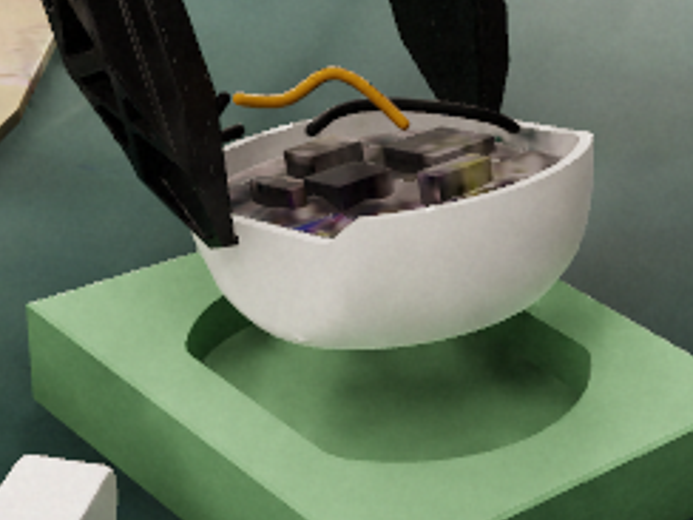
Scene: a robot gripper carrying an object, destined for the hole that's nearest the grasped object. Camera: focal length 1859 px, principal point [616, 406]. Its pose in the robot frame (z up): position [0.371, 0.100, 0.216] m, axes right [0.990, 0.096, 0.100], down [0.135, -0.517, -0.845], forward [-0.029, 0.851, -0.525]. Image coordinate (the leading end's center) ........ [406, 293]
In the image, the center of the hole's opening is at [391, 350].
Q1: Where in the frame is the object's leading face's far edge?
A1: [412, 244]

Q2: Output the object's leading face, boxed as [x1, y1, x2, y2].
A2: [252, 241, 559, 352]

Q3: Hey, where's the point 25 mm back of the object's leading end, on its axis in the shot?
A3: [387, 174]

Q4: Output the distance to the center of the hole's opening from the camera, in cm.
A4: 38.0 cm

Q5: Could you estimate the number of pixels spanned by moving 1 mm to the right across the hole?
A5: 5.0

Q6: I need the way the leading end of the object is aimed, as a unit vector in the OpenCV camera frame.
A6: [0.10, 0.91, 0.40]

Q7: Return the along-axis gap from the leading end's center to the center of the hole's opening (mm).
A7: 11.2

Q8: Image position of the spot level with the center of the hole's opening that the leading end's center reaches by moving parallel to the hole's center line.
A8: [404, 341]

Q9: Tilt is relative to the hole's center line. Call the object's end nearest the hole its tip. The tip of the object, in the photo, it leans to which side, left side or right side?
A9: right

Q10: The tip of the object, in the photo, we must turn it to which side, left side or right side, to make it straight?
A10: left

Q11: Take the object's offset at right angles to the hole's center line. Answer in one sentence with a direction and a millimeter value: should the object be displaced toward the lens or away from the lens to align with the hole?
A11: It should be displaced 3.9 mm toward the lens.

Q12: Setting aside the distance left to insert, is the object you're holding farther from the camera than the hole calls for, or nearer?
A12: Farther

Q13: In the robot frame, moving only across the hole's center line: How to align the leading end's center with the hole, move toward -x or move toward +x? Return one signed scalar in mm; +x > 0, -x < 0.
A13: -1.8

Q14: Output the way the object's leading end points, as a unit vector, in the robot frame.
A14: [0.21, -0.12, -0.97]

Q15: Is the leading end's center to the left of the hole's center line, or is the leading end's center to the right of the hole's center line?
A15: Right

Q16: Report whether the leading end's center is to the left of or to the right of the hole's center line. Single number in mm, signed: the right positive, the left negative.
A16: 2.5

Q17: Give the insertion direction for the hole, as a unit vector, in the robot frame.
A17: [0.00, 0.00, -1.00]

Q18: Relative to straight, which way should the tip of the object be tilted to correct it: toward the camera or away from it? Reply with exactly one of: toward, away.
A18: away
